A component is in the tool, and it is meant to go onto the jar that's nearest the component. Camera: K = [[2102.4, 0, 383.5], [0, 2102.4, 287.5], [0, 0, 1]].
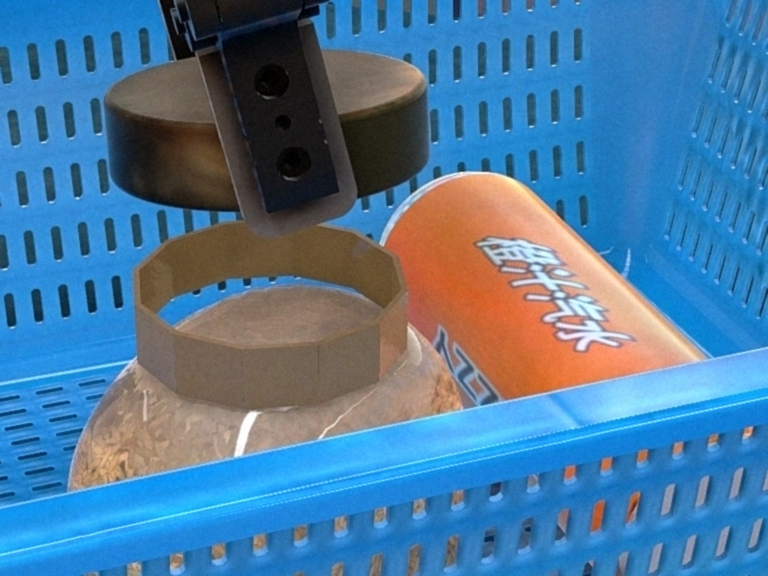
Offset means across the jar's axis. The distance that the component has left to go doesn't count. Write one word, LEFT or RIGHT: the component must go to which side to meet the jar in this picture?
LEFT
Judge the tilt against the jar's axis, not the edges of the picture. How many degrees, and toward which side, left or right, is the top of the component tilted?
2 degrees, left
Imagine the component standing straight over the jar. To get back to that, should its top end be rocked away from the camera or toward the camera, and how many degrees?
Toward the camera, 9 degrees.
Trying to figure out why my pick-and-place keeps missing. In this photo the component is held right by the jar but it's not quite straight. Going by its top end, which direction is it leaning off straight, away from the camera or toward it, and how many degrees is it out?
Away from the camera, 9°
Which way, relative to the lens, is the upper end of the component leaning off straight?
Away from the lens
